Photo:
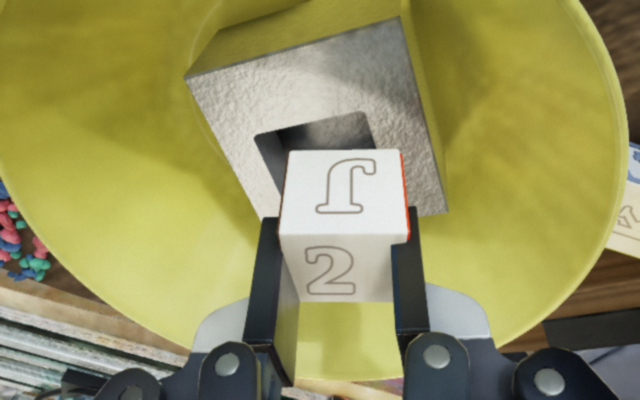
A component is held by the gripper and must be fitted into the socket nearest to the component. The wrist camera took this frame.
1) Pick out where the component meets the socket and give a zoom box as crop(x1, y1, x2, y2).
crop(200, 0, 540, 340)
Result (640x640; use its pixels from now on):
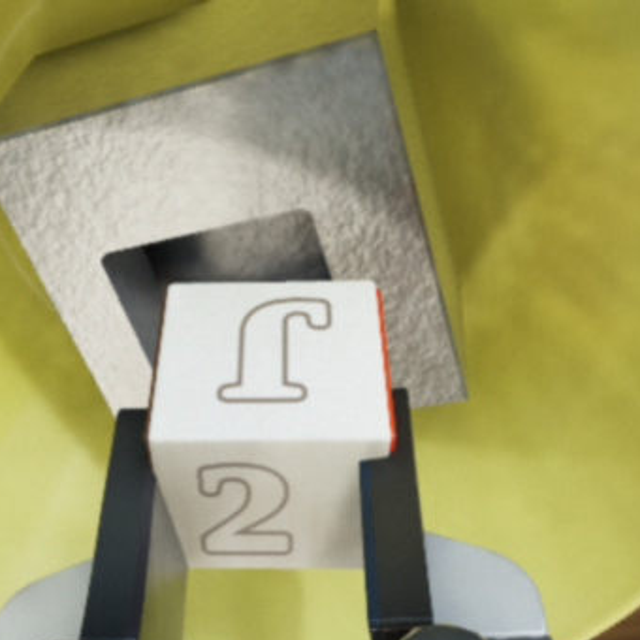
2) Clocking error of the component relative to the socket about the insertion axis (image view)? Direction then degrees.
CW 16 deg
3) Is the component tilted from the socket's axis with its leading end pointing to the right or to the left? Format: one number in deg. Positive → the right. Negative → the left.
-6
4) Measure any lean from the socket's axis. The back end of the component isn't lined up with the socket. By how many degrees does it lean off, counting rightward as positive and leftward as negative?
+6°
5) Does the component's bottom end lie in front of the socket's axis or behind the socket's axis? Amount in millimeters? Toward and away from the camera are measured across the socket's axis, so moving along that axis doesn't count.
in front, 6.5 mm
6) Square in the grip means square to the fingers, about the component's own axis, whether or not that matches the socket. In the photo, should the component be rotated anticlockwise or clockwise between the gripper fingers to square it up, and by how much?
It should be rotated 7° anticlockwise between the fingers.
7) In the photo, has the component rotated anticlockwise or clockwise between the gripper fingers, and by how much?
It has rotated 7° clockwise between the fingers.
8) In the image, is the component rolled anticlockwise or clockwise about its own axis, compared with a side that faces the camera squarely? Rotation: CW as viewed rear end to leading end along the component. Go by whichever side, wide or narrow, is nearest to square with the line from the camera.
anticlockwise
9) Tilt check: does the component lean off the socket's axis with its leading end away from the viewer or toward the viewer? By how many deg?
toward, 5°
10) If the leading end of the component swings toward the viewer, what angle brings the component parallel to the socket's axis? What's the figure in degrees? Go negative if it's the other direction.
-5
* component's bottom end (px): (272, 352)
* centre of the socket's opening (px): (233, 318)
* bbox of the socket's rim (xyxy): [95, 206, 364, 410]
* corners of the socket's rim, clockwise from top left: (95, 255), (308, 206), (364, 377), (172, 410)
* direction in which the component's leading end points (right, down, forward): [0.05, -0.72, 0.69]
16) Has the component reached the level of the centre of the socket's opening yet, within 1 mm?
no
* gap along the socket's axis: 15.2 mm
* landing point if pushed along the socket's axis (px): (282, 296)
